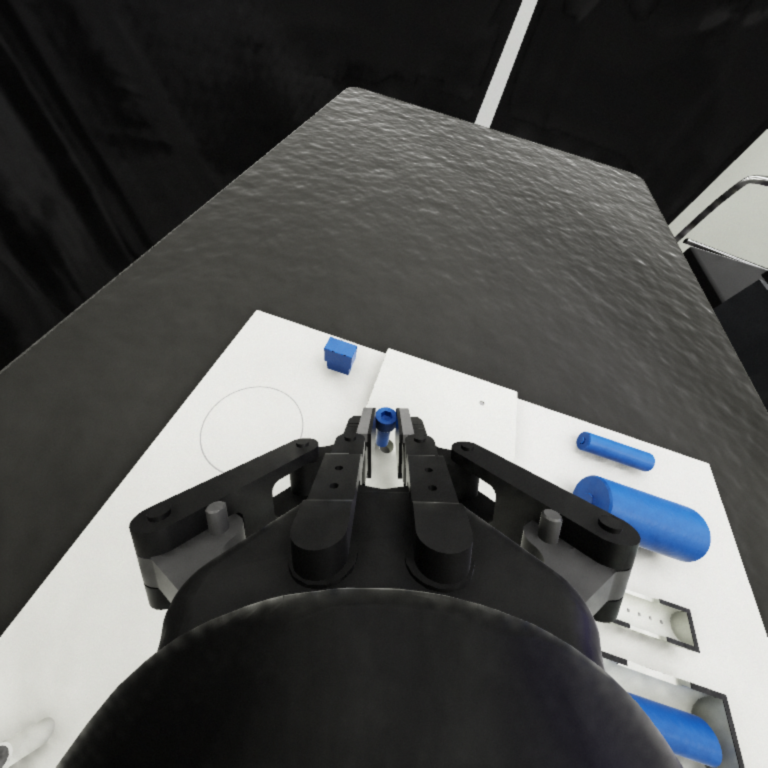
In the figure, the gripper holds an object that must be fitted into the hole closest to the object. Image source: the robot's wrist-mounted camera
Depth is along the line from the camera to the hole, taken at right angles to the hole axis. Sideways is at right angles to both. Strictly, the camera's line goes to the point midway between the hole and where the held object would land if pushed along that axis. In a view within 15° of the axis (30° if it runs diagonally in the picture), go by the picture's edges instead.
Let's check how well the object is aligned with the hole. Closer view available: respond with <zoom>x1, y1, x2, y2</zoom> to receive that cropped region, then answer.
<zoom>320, 380, 420, 480</zoom>
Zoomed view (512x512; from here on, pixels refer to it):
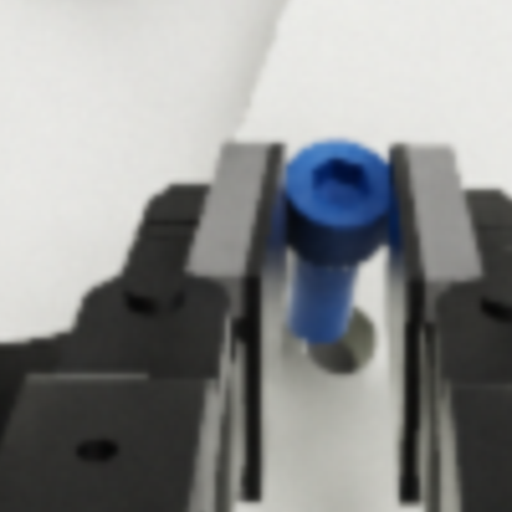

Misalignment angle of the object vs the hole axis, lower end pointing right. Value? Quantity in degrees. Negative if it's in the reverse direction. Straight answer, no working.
9

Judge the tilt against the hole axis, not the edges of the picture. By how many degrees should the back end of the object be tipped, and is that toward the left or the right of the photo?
9°, toward the right.

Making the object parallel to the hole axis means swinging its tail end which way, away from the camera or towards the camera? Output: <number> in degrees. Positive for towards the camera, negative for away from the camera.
11

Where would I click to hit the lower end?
[316, 319]

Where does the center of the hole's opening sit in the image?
[340, 337]

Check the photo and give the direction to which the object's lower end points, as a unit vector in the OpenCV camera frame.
[-0.10, 0.70, 0.71]

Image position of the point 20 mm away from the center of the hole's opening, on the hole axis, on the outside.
[370, 278]

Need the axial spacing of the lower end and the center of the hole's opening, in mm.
2.3 mm

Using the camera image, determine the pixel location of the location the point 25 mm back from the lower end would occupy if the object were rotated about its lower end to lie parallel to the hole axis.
[352, 240]

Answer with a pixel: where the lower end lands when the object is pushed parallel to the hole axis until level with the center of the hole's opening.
[314, 325]
